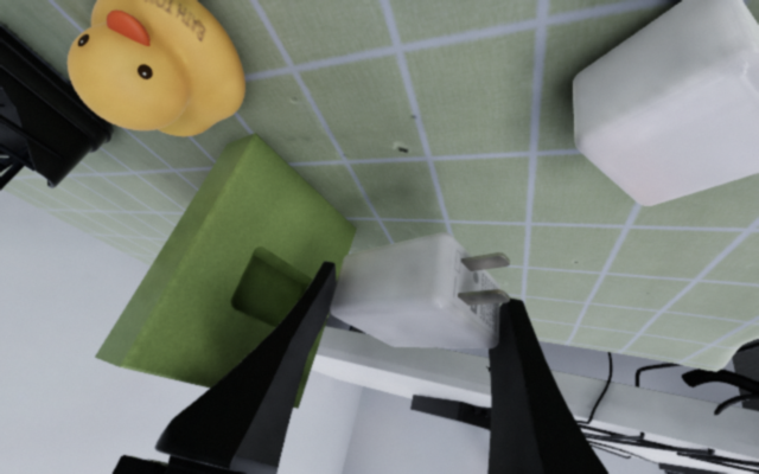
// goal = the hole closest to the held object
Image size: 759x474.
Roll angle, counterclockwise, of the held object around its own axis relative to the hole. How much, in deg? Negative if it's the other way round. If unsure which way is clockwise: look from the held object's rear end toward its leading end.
-1
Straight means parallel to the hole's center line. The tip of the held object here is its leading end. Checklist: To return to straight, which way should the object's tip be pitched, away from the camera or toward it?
The tip should be pitched 7° toward the camera.
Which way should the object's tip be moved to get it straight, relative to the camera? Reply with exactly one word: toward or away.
toward
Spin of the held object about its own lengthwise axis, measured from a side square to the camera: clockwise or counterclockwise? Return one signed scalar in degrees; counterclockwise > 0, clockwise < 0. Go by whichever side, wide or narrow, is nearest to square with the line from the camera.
-26
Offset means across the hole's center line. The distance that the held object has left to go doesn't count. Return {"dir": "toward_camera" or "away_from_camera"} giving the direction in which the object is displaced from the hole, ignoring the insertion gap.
{"dir": "away_from_camera"}
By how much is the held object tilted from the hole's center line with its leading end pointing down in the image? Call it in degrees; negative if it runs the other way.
6
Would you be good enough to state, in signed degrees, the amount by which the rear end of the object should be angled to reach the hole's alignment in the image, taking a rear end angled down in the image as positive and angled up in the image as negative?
+6°
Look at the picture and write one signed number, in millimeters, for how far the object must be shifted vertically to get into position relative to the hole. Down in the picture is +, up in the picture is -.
-1.6 mm
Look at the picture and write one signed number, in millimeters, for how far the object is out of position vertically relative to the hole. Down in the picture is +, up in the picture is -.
+1.6 mm
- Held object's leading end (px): [367, 302]
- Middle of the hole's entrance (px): [282, 294]
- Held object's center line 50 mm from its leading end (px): [470, 292]
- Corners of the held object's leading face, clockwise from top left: [342, 254], [400, 294], [391, 346], [325, 312]
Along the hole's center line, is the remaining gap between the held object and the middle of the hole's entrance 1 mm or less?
No
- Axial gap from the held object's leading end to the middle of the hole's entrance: 37.2 mm
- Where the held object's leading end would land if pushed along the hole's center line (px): [309, 299]
